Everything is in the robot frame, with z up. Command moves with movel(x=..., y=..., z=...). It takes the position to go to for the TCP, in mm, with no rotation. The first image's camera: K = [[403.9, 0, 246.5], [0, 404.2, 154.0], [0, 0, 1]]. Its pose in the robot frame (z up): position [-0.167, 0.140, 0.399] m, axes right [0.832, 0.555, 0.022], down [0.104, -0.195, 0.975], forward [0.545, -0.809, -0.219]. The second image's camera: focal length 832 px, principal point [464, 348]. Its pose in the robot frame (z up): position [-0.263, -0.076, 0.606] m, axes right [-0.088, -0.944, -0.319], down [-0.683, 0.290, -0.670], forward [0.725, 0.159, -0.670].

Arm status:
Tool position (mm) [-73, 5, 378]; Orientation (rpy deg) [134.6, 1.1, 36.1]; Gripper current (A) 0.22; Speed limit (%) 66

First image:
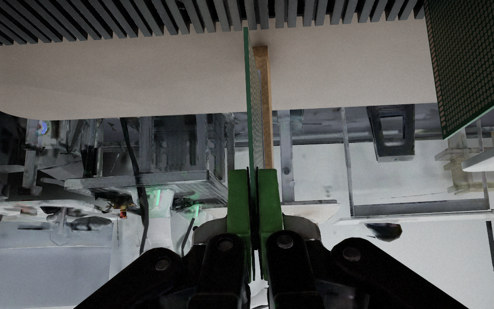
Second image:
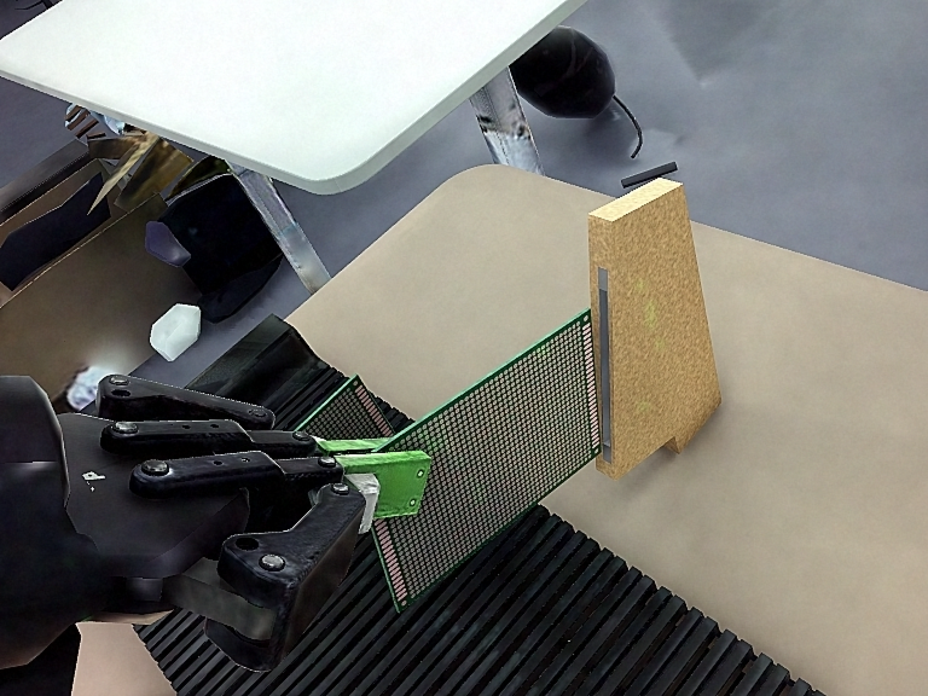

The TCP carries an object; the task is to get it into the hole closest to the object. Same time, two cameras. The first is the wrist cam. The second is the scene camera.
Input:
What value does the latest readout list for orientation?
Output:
[134.6, 1.1, 36.1]
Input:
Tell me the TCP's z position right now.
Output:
378
